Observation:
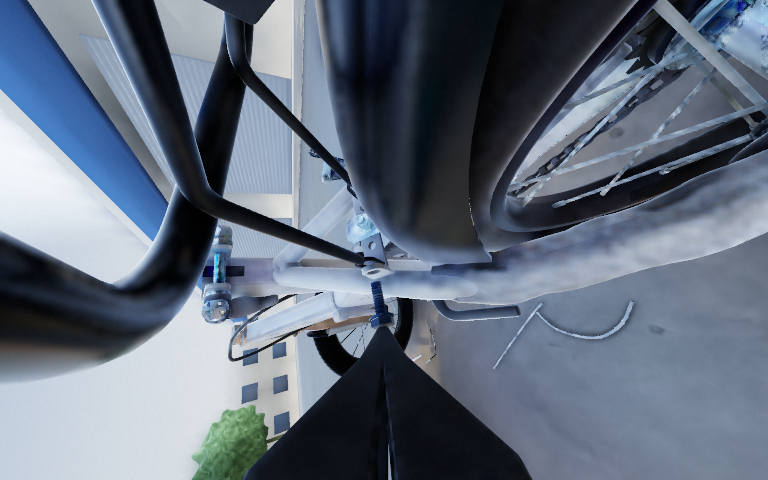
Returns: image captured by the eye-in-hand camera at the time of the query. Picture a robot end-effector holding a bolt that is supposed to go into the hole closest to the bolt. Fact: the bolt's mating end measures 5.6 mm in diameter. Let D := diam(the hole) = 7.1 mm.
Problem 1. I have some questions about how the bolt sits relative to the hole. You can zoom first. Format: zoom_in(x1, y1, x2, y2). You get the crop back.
zoom_in(330, 250, 430, 350)
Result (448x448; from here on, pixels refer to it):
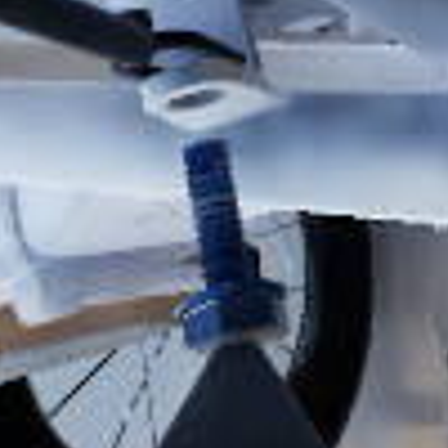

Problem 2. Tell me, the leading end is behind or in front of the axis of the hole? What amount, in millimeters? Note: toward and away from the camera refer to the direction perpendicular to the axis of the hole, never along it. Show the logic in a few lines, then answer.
Leading end at (204, 149), hole at (196, 99)
Gap along the axis ≈ 6.3 mm
Pushed straight in, it lands at (194, 98)
Its miss has a component of 1.1 px toward the viewer
Scale that way ≈ 2.4 px/mm
Offset = 1.1 / 2.4 = 0.5 mm
Final answer: In front, 0.5 mm

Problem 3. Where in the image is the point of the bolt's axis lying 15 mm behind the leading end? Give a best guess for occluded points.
(227, 278)

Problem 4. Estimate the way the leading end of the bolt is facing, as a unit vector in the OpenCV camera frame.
[-0.19, -0.83, 0.53]

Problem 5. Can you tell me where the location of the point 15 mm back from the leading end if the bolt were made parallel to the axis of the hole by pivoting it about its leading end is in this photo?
(230, 281)

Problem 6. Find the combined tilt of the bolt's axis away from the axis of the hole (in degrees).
8 degrees
